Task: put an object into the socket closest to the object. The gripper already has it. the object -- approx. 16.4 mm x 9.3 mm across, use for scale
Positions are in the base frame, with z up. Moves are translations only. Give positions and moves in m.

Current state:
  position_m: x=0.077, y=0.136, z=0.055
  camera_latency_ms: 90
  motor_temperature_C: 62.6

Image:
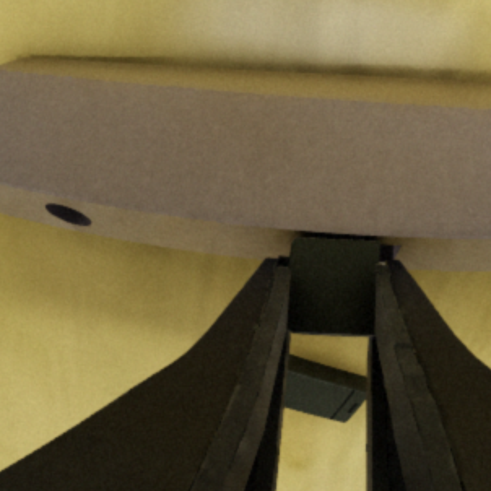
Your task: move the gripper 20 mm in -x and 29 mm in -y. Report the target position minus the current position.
x=-0.020, y=-0.029, z=0.000
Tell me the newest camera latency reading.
90 ms
